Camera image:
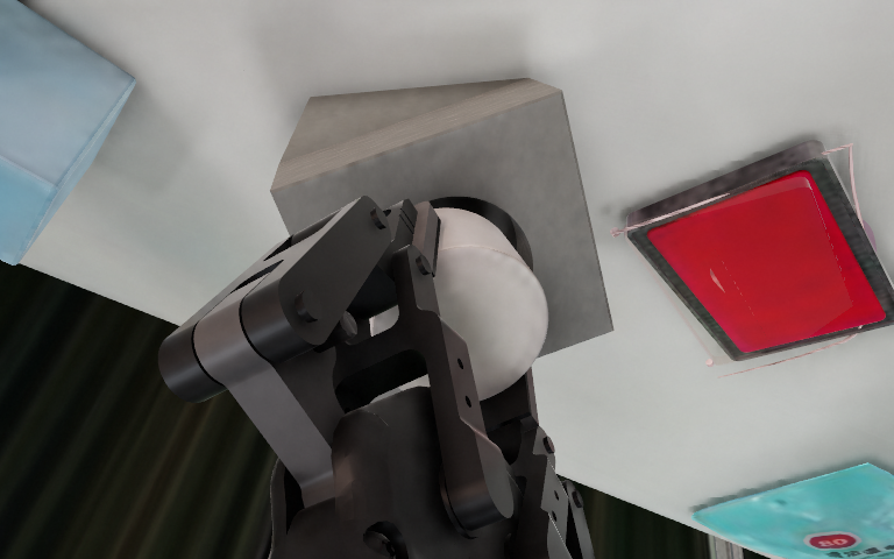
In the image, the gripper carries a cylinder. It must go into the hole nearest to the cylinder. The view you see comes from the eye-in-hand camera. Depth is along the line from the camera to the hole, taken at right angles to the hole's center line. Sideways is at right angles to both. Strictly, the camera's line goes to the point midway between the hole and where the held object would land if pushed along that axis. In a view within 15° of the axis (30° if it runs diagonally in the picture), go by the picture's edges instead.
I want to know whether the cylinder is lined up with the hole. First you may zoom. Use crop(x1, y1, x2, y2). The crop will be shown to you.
crop(230, 110, 620, 500)
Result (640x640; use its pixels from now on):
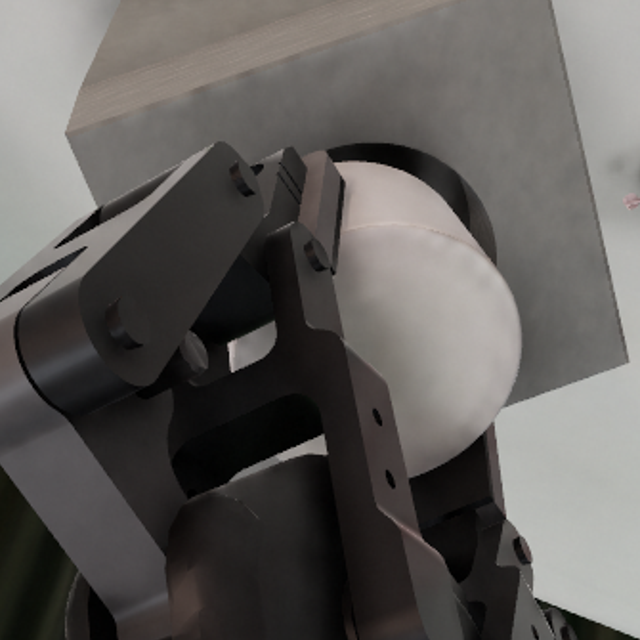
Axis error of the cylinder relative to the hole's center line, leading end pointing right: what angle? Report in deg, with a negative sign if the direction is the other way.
0
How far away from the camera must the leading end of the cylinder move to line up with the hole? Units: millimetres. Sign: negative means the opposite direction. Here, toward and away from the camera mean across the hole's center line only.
1.8
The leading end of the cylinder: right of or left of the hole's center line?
Left
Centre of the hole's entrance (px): (365, 274)
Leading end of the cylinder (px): (346, 281)
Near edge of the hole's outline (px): (315, 154)
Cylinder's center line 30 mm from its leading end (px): (373, 345)
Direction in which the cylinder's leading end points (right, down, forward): [-0.18, -0.40, 0.90]
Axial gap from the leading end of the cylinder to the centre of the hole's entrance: 3.3 mm
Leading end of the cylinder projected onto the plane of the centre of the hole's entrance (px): (344, 275)
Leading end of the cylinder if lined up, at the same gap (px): (368, 279)
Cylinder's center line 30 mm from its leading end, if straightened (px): (371, 343)
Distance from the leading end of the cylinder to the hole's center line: 4.8 mm
